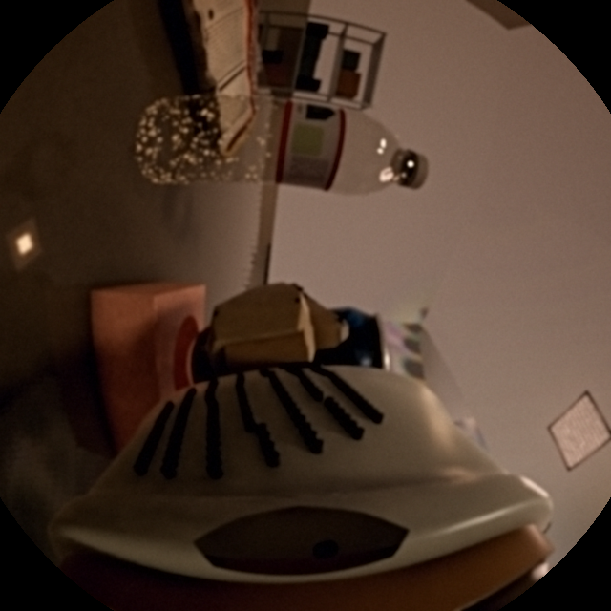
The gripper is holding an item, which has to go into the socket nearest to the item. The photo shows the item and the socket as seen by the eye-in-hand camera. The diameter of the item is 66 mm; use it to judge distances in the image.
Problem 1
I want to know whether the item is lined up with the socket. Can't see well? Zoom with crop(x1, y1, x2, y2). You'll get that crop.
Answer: crop(110, 150, 450, 490)
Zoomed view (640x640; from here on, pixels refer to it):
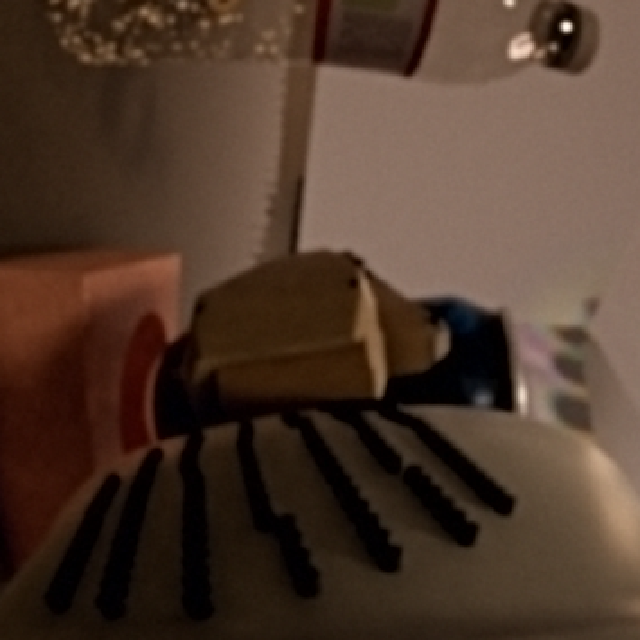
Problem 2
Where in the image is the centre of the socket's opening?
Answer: [148, 394]
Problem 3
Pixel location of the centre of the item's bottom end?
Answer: [188, 408]
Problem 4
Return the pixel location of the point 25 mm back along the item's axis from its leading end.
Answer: [242, 407]
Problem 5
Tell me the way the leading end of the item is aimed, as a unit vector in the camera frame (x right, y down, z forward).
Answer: [-0.97, 0.12, 0.23]
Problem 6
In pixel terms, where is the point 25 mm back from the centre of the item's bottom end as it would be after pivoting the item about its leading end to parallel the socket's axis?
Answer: [250, 413]
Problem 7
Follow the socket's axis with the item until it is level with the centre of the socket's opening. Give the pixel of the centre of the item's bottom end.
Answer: [145, 403]
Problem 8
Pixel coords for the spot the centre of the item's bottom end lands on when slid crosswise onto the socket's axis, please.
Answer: [190, 399]
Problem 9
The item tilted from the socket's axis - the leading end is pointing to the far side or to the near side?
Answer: far side
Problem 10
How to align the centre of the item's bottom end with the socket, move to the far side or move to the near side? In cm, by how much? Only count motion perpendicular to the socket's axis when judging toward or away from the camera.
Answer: Hard to tell from this view: probably between 0.30 cm to the near side and 0.80 cm to the far side. A closer look or another angle would help.
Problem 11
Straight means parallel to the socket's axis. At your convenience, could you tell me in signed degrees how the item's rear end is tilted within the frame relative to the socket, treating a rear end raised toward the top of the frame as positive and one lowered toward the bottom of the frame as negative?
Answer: +5°
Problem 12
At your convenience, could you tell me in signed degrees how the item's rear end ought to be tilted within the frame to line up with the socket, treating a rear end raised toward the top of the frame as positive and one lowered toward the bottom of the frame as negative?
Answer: -5°
